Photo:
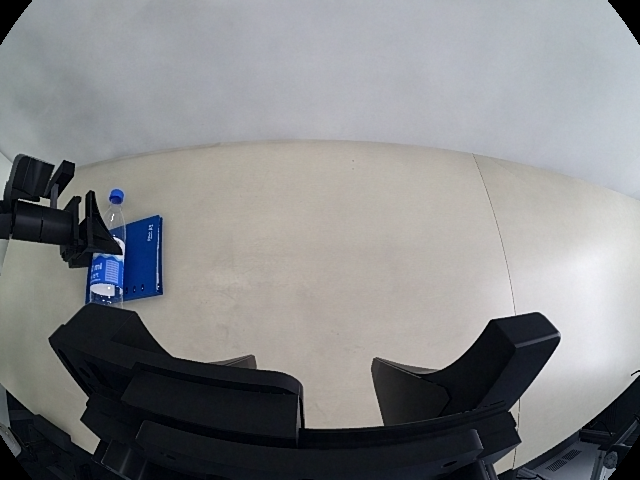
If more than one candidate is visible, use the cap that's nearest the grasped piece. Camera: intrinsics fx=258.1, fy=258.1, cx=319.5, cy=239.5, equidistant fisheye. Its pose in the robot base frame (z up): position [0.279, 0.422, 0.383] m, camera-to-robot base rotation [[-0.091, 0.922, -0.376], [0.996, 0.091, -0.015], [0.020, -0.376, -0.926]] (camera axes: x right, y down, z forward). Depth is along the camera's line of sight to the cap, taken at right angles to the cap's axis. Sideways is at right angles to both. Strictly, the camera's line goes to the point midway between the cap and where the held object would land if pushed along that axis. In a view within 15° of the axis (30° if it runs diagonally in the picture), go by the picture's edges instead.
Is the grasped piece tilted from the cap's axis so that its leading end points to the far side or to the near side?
Far side
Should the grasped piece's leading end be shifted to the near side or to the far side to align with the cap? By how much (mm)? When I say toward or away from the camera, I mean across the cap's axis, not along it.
Hard to tell from this view: probably between 8 mm to the near side and 8 mm to the far side. A closer look or another angle would help.
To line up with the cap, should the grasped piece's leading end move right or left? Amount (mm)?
Unclear from this view: somewhere between 5 mm left and 5 mm right. A closer look or another angle would help.
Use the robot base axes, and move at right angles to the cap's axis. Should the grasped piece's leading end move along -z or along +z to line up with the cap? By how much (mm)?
Can't tell exactly from this view: probably between 5 mm -z and 6 mm +z. I'd look again from closer, or from another side.
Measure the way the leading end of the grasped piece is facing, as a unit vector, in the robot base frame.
[-0.93, -0.35, -0.07]
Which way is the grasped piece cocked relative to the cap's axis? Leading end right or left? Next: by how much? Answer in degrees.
2° left
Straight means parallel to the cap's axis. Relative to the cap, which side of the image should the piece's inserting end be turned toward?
Right
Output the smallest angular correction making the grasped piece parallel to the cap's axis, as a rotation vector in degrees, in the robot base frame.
[0, 0, -4]
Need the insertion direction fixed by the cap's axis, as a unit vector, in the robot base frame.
[-0.96, -0.29, -0.06]
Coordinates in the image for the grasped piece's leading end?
x=116, y=201
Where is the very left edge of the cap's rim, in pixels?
x=110, y=198
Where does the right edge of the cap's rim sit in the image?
x=121, y=201
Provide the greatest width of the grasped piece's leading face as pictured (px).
11
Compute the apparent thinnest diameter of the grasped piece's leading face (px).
7
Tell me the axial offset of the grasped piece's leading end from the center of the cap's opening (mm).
2
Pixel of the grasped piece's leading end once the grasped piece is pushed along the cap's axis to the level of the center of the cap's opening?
x=116, y=200
